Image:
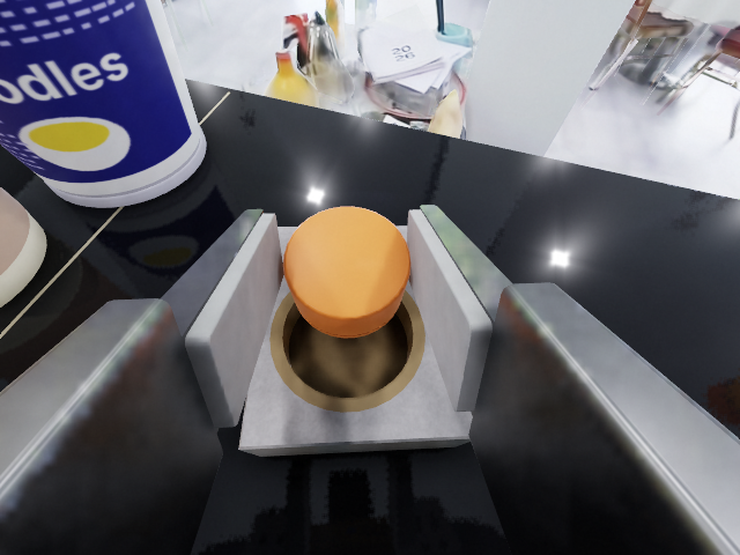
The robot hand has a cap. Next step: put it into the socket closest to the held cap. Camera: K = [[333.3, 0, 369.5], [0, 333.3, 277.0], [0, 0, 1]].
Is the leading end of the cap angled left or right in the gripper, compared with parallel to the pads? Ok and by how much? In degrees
0°
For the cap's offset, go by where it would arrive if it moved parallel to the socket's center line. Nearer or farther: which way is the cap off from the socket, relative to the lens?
Farther
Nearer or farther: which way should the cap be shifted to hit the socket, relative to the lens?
Nearer
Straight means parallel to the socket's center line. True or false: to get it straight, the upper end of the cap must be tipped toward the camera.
False
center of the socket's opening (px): (348, 330)
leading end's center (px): (348, 284)
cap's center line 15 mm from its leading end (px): (347, 262)
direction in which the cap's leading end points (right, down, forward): [-0.05, 0.40, 0.92]
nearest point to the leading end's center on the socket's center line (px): (348, 324)
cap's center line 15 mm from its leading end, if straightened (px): (348, 254)
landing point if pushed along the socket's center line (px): (348, 292)
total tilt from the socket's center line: 8°
